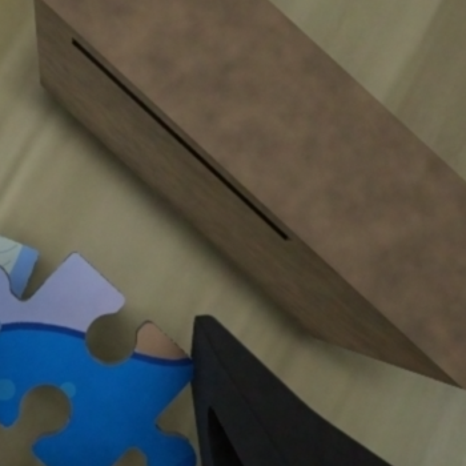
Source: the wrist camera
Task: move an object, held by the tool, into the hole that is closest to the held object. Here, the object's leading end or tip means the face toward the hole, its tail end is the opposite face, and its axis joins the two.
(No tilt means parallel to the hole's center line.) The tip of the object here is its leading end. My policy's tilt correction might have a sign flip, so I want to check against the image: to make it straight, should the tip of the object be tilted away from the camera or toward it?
The tip should be tilted away from the camera.

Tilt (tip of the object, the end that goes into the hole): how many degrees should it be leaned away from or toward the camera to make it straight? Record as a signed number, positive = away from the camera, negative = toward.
5°

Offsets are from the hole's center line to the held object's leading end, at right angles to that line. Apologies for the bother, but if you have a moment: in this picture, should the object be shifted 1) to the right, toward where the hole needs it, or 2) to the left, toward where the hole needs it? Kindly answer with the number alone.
2
